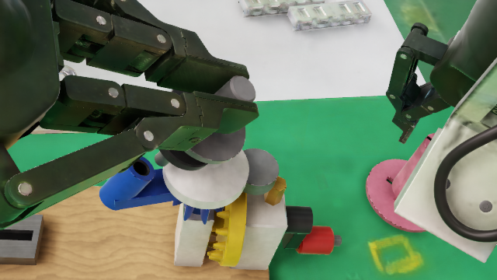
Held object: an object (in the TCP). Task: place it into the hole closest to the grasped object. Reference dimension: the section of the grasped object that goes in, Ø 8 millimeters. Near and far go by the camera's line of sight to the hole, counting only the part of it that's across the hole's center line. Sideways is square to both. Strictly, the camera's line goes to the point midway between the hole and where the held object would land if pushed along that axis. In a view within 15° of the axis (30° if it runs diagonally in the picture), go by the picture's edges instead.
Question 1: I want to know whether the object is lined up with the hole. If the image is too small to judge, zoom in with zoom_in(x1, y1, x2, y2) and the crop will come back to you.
zoom_in(100, 100, 200, 200)
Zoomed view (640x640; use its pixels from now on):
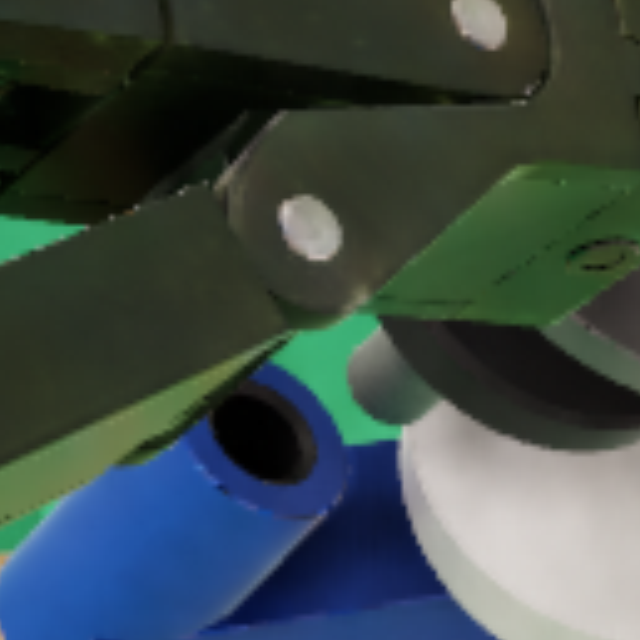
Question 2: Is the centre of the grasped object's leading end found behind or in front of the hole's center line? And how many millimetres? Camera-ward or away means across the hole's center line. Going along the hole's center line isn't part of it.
Behind, 8 mm
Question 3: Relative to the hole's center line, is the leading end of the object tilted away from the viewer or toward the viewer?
Away
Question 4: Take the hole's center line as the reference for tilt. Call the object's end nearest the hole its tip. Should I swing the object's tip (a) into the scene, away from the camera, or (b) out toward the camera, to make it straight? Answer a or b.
b
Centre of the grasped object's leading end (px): (384, 386)
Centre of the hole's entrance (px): (262, 433)
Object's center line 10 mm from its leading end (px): (441, 337)
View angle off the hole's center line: 48.5 deg
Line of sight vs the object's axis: 37.9 deg
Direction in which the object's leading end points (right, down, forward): [-0.58, 0.43, 0.69]
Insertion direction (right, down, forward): [-0.61, 0.59, 0.53]
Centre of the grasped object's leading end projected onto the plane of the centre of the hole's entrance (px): (351, 423)
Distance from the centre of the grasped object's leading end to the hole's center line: 10 mm
